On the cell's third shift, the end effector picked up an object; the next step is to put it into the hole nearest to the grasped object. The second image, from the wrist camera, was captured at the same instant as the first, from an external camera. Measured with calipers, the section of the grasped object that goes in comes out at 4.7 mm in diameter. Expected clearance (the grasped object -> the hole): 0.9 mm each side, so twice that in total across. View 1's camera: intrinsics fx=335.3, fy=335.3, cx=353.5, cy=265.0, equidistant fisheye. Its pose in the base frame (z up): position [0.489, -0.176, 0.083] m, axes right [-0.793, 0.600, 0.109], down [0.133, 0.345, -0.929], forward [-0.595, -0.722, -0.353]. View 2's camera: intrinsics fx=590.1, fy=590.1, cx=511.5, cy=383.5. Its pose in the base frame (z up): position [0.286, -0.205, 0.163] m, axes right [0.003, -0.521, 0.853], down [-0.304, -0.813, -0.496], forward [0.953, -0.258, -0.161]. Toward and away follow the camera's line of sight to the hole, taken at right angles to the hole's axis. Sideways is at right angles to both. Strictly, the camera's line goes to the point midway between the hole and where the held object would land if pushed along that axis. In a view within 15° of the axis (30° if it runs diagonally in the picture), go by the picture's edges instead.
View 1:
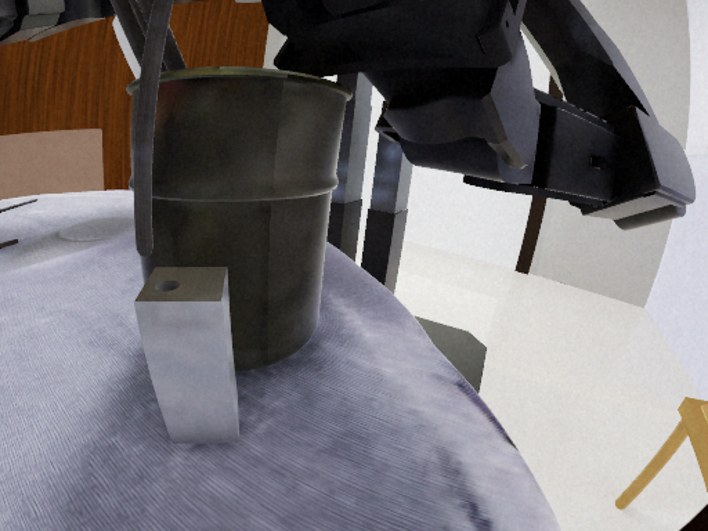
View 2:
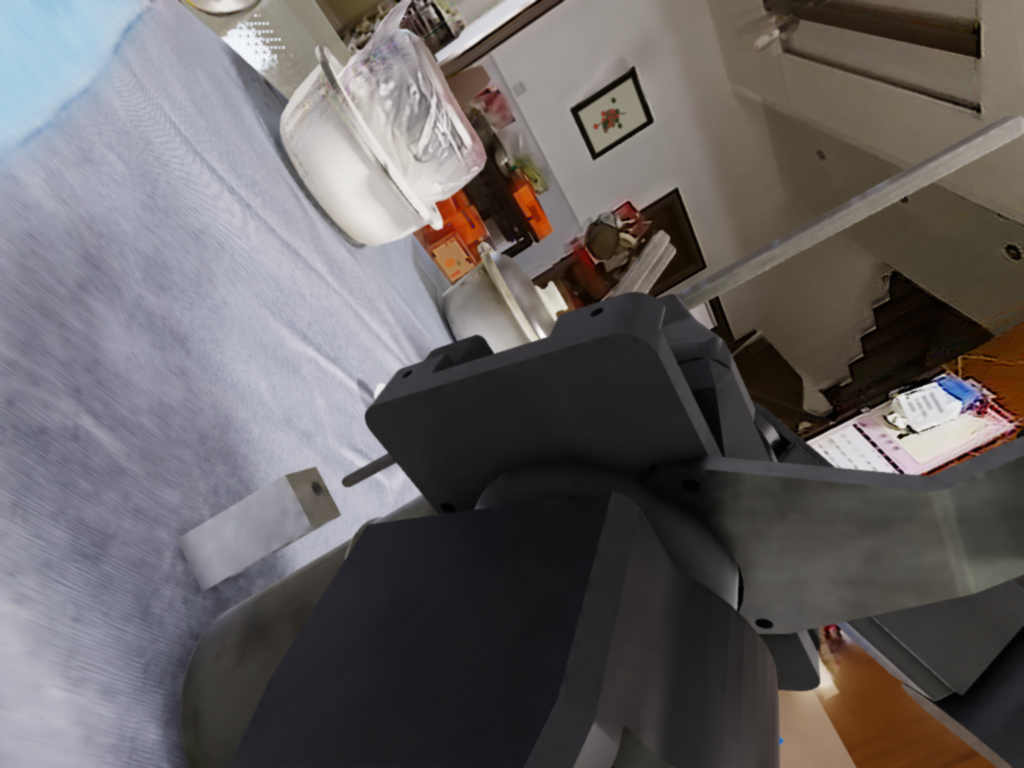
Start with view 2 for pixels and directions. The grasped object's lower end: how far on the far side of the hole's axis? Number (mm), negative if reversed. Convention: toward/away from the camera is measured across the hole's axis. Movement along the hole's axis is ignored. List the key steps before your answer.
View 2: leading end at [344, 483], hole at [317, 488]
View 1: leading end at [145, 254], hole at [167, 285]
Let g be the gap along the axis, d the offset away from view 2's camera, and s the offset downward in view 2
s ≈ 3.3 mm
In view 2 it looks 9.1 mm out along the axis: 0.87 g + 0.5 d = 9.1
In view 1 it looks -5.0 mm across the axis (right is positive): -0.98 d + 0.17 s = -5.0
Solving: g = 7.2 mm, d = 5.7 mm
So: 5.7

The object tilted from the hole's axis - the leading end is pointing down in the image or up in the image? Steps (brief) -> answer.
Leading end at [344, 483]
50 mm back along its center line: [456, 423]
If it were straight, that would be at [455, 419]
The difference has a component of 4.4 px down in the image
At about 2.75 px/mm, that's 4.4 / 2.75 = 1.6 mm
Its rear end leans asin(1.6 / 50) = 2° that way, so its leading end points up in the image
So: Up

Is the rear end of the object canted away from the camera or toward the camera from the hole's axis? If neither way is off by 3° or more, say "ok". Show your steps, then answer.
If it were straight, the object would be seen about 62° from end-on
It's seen about 61° from end-on
Its rear end leans 62 - 61 = 1° toward the camera, so its leading end points away from the camera
So: ok

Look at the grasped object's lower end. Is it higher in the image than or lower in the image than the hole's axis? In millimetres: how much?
3.3 mm lower

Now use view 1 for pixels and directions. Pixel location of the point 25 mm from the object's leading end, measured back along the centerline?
[143, 151]

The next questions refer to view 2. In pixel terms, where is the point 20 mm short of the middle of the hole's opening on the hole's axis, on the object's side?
[361, 463]

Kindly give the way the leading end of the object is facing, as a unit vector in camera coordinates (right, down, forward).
[-0.87, 0.47, 0.18]

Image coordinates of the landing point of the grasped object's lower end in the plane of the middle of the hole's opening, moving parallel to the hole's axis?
[328, 492]

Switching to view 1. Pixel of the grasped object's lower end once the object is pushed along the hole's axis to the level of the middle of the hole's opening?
[148, 281]

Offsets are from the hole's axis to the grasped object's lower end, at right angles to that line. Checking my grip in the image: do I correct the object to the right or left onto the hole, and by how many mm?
Right, 4.9 mm
